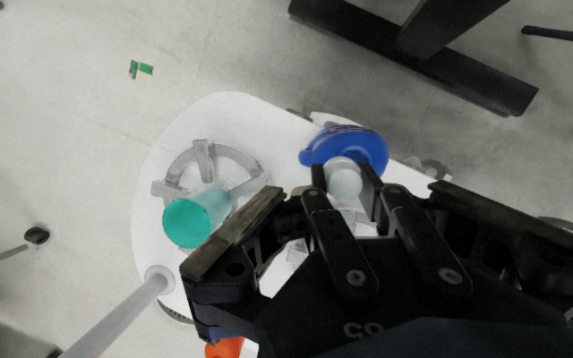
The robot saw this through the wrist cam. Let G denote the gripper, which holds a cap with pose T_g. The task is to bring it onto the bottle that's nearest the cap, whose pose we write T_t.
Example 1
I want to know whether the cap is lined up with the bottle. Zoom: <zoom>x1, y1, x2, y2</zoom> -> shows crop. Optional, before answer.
<zoom>280, 120, 380, 220</zoom>
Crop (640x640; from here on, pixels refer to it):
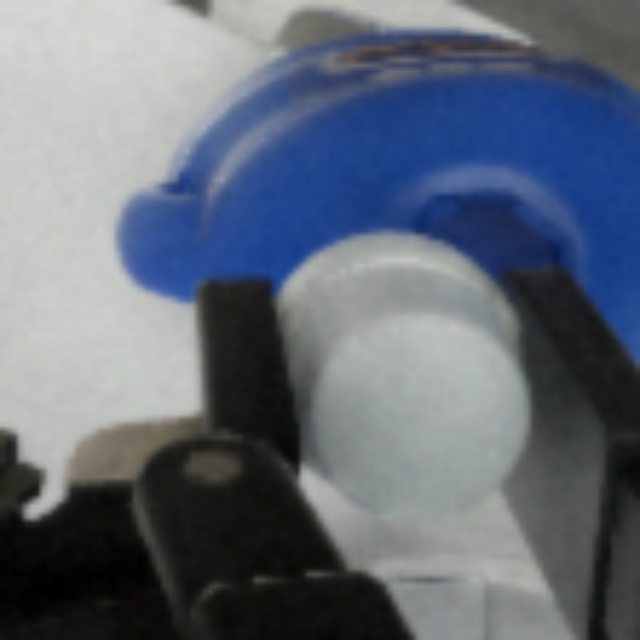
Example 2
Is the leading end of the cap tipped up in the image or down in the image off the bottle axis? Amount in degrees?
4° up
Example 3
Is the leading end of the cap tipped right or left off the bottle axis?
Left
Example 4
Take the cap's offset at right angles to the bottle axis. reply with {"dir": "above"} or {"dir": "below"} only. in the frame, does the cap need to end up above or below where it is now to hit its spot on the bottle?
{"dir": "above"}
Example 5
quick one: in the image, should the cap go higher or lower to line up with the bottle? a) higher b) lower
a
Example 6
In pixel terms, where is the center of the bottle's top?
(485, 286)
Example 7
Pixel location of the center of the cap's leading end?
(383, 353)
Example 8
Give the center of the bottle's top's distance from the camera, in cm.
18.3 cm
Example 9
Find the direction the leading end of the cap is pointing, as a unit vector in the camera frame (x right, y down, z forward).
[0.06, -0.26, 0.96]
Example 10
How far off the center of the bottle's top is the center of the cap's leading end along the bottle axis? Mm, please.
Hard to tell from nearly end-on: about 6 to 25 mm. A look from the side would settle it.
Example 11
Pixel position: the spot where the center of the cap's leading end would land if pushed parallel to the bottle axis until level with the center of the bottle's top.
(379, 337)
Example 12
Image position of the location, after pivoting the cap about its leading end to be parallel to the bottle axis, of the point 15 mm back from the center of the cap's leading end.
(392, 383)
